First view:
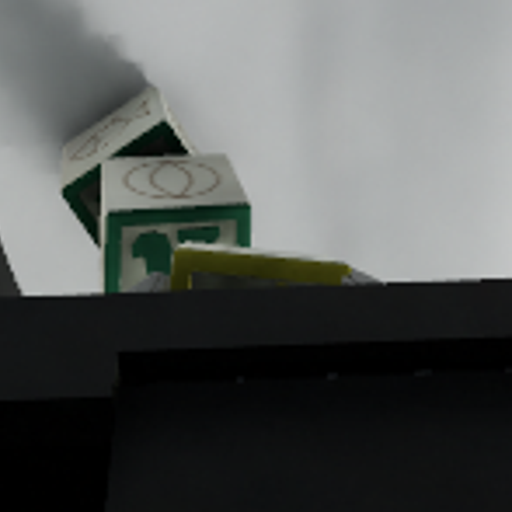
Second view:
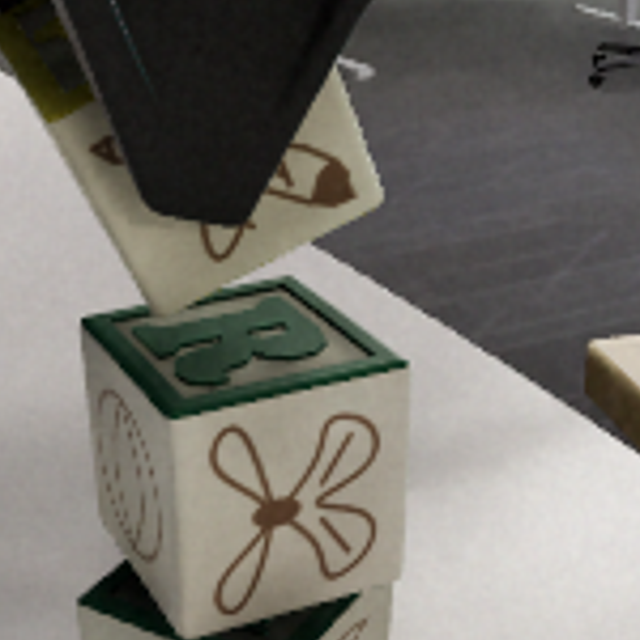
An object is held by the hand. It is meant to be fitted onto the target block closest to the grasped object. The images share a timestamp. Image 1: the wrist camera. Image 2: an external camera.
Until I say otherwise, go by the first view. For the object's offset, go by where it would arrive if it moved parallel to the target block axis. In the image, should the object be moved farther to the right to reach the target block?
No
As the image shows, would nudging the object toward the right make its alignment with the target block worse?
Yes
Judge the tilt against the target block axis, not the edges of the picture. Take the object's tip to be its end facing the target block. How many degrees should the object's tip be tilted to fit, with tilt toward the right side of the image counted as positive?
-3°
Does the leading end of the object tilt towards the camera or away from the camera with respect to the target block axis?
away
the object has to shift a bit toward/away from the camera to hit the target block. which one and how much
toward, 8.5 mm
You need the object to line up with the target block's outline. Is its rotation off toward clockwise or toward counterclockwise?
It's off toward clockwise.
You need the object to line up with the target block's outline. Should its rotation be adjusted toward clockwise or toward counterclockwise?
It should be adjusted toward counterclockwise.
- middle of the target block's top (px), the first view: (178, 281)
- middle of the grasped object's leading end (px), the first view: (251, 334)
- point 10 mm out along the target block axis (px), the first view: (184, 308)
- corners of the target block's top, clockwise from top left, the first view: (104, 211), (253, 203), (250, 348), (101, 361)
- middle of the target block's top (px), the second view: (238, 335)
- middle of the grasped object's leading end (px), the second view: (228, 201)
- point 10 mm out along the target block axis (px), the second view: (235, 255)
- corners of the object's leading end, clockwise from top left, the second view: (86, 201), (287, 95), (390, 205), (159, 327)
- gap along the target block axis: 1.18 cm
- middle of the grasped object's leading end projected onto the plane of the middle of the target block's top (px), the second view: (232, 290)
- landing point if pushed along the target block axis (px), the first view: (239, 301)
